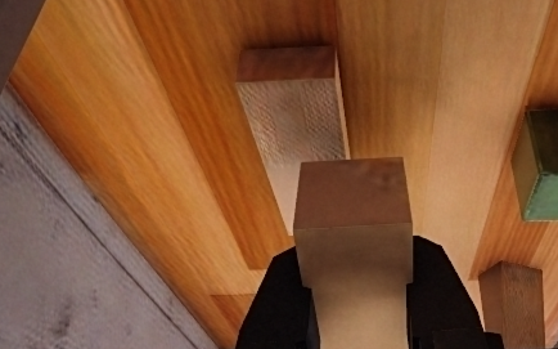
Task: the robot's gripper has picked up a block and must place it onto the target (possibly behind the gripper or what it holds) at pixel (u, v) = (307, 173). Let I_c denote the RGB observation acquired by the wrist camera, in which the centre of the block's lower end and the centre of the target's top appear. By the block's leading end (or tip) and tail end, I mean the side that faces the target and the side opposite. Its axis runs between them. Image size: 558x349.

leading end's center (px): x=358, y=238
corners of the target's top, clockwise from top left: x=233, y=82, x=336, y=78, x=357, y=234, x=288, y=237
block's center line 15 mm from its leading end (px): x=359, y=272
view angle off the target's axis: 54 deg
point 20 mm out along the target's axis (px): x=304, y=221
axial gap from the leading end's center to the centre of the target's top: 30 mm
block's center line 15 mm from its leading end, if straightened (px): x=358, y=281
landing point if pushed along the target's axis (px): x=358, y=162

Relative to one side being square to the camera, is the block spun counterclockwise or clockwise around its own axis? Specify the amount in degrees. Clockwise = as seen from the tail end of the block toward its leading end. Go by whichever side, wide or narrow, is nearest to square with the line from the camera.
3 deg counterclockwise

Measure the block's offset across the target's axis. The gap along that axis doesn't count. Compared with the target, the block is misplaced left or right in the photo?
Right

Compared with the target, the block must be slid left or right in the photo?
Left

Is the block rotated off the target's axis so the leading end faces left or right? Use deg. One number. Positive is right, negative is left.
0

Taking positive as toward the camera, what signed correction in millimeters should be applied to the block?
-7 mm

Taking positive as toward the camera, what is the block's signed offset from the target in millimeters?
+7 mm

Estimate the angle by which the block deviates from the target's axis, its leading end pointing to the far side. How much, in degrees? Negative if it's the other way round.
19

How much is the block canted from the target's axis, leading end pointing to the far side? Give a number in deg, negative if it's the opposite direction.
19
